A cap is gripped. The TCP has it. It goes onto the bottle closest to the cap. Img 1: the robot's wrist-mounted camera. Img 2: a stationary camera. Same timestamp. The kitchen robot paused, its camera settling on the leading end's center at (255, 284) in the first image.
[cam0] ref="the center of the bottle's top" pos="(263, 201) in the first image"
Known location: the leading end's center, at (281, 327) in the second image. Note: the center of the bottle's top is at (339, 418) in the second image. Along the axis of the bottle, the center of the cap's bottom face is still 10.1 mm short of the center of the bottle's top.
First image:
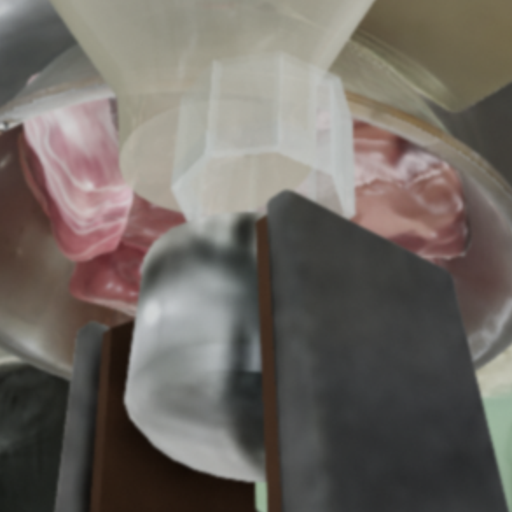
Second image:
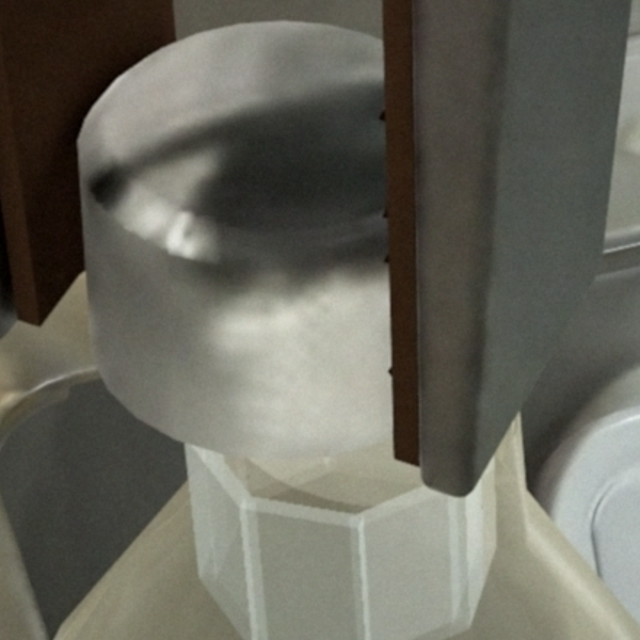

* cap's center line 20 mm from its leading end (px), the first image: (249, 430)
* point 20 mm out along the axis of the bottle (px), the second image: (329, 223)
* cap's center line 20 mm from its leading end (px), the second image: (278, 120)
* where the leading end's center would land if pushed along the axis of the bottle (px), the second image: (287, 423)
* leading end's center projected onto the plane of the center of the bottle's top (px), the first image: (258, 219)
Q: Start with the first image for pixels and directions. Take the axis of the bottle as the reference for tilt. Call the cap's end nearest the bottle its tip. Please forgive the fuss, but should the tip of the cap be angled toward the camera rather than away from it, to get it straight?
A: Yes
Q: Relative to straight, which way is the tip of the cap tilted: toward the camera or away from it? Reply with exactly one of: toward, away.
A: away
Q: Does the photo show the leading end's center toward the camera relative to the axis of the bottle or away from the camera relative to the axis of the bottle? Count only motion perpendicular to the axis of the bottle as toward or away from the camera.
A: away
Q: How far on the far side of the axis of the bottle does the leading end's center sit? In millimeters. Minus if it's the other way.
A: 4.1
